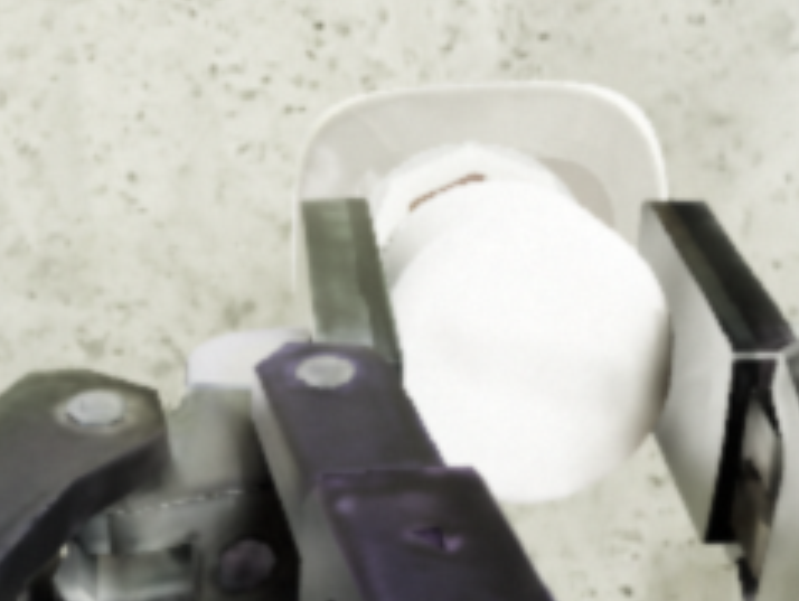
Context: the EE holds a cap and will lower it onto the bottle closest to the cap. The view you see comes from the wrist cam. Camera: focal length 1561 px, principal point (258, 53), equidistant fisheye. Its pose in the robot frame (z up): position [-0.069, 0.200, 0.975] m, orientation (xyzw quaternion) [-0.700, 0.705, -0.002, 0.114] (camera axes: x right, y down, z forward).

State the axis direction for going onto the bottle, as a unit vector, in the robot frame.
[0.00, 0.00, -1.00]

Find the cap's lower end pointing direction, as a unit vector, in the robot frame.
[0.18, 0.14, -0.97]

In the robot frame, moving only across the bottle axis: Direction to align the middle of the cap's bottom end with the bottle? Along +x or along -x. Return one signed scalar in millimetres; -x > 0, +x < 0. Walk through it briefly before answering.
Move right ≈ -2.8 mm, along [0.00, -1.00, 0.00]
Move toward the bottom of the picture ≈ -6.9 mm, along [-1.00, 0.00, 0.00]
x: -2.8 × 0.0 + -6.9 × -1.0 = 6.9 mm
=> -6.9

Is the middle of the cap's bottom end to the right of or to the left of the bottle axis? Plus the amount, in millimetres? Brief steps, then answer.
Lower end at (498, 316), bottle at (474, 257)
Gap along the axis ≈ 5.1 mm
Pushed straight on, it lands at (498, 316)
Its miss has a component of 24.0 px right
Scale that way ≈ 8.53 px/mm
Offset = 24.0 / 8.53 = 2.8 mm
=> Right, 2.8 mm

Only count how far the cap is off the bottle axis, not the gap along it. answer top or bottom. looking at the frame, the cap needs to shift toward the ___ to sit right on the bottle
top

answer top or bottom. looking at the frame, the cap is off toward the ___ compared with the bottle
bottom

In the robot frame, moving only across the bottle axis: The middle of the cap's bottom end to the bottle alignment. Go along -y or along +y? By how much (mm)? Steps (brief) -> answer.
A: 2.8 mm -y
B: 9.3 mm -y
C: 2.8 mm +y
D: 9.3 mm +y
Move right ≈ -2.8 mm, along [0.00, -1.00, 0.00]
Move toward the bottom of the picture ≈ -6.9 mm, along [-1.00, 0.00, 0.00]
y: -2.8 × -1.0 + -6.9 × 0.0 = 2.8 mm
=> C

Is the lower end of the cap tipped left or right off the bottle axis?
Left

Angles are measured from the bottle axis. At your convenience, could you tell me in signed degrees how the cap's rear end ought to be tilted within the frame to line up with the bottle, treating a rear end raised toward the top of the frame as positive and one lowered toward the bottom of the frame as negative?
+10°

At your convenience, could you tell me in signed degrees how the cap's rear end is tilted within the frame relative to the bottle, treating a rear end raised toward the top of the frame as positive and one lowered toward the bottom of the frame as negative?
-10°
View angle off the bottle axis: 2°
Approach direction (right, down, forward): [0.16, 0.16, 0.97]
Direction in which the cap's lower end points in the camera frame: [0.01, -0.01, 1.00]
